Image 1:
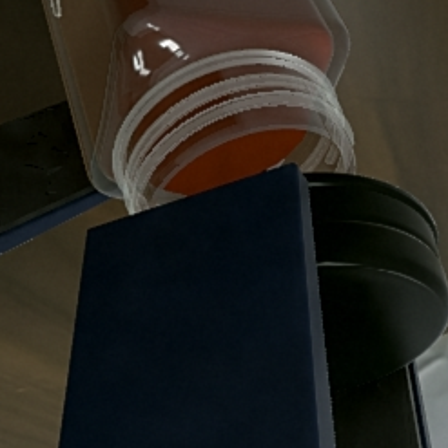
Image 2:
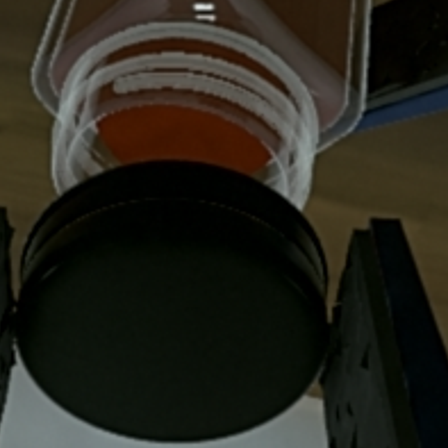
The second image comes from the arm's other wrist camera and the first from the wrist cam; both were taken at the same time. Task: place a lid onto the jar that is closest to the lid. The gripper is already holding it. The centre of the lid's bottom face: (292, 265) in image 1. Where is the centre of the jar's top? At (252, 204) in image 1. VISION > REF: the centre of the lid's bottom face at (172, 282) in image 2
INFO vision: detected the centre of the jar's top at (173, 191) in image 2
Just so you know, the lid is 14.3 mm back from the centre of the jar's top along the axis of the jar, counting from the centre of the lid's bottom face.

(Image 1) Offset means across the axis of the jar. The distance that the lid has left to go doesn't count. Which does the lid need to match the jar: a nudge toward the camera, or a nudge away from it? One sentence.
It needs a nudge away from the camera.
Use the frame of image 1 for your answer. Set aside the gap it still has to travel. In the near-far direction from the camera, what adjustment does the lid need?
Move it farther from the camera.
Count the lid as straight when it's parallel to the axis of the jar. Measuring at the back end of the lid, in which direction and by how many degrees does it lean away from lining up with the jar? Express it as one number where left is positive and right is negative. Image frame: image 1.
+11°
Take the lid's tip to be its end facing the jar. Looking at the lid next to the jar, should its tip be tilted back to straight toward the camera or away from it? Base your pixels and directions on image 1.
Its tip should be tilted back toward the camera.
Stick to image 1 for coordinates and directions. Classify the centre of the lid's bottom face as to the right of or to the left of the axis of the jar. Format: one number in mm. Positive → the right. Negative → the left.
+2.0
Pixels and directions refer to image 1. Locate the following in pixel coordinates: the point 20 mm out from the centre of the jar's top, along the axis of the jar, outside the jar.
(295, 311)
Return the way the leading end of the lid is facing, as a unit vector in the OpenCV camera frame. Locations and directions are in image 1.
[-0.10, -0.85, 0.52]
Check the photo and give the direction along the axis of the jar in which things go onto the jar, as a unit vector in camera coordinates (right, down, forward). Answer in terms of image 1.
[-0.30, -0.82, 0.48]
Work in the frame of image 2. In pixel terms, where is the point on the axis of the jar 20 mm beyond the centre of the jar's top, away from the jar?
(150, 303)
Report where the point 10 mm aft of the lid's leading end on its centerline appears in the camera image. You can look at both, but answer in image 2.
(169, 335)
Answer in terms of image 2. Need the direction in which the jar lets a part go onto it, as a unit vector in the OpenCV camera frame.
[0.19, -0.79, 0.58]
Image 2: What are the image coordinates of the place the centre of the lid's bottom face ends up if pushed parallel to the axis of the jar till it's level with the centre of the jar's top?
(187, 204)
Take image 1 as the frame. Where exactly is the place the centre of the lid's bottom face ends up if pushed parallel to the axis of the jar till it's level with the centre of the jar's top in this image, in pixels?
(260, 191)
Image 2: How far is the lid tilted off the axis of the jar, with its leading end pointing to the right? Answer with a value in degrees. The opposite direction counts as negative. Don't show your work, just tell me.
-5
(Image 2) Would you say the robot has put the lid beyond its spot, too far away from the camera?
Yes
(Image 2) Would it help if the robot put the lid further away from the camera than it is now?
No
